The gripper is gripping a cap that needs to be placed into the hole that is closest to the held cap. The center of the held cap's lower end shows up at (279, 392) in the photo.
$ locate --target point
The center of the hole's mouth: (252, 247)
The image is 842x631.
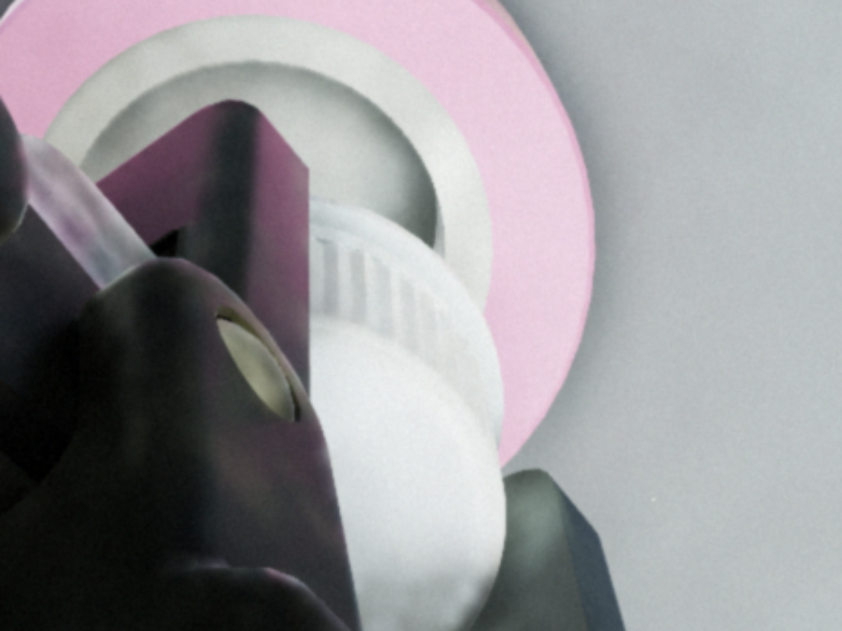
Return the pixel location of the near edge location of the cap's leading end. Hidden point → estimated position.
(285, 188)
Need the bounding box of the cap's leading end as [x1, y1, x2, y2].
[63, 189, 500, 586]
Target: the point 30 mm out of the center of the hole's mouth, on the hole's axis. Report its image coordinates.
(245, 377)
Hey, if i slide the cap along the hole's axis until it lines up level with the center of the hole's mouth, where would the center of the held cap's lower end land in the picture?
(280, 250)
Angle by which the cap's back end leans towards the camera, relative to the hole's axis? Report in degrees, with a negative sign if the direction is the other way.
-7
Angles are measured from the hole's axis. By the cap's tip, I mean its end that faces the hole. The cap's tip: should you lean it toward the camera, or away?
away
